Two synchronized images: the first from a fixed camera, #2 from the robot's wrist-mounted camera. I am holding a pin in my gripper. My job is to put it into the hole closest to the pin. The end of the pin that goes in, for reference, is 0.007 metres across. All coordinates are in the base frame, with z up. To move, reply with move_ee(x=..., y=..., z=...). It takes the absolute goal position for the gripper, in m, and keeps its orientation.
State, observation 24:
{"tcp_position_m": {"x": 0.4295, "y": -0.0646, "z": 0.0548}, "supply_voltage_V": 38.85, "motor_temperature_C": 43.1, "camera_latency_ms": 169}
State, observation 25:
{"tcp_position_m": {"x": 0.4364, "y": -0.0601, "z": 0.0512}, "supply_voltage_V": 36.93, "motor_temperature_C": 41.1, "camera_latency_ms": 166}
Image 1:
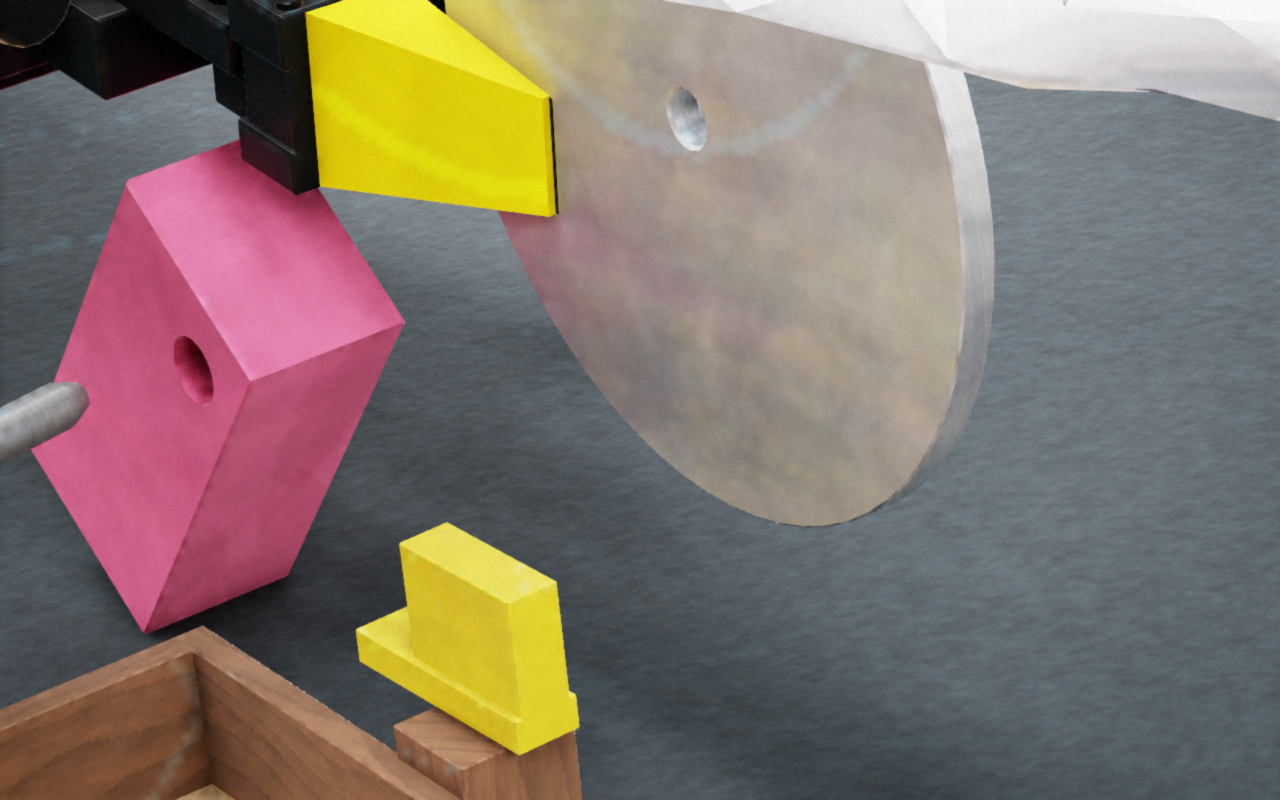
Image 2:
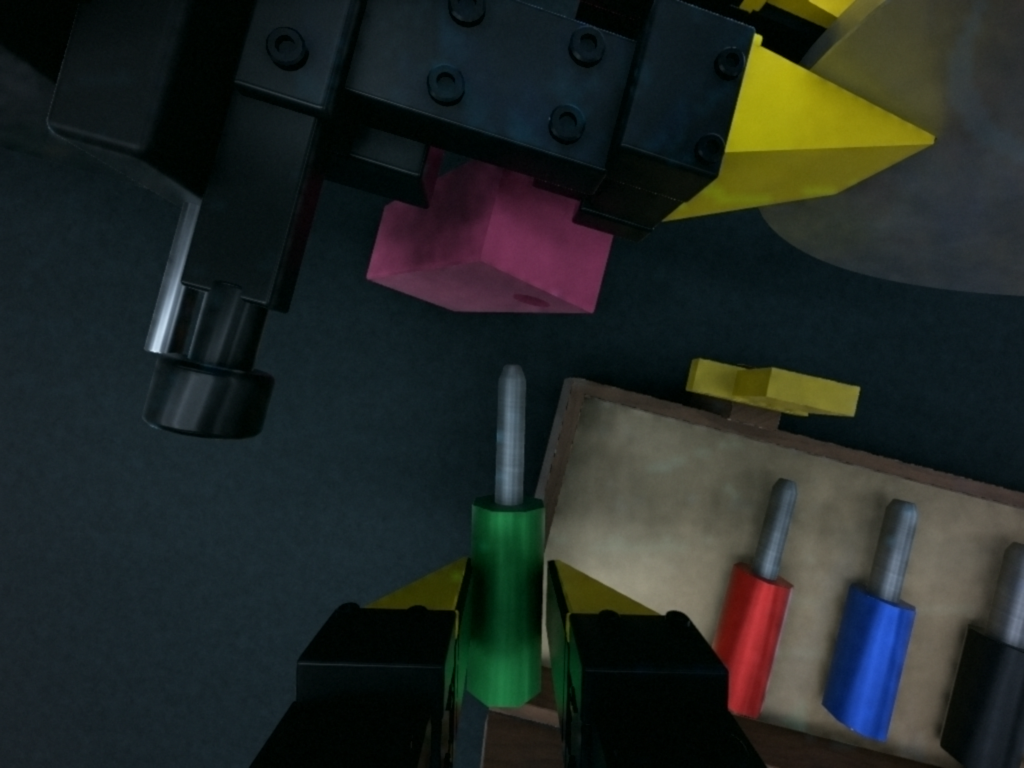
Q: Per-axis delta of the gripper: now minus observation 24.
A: {"x": 0.0069, "y": 0.0045, "z": -0.0036}
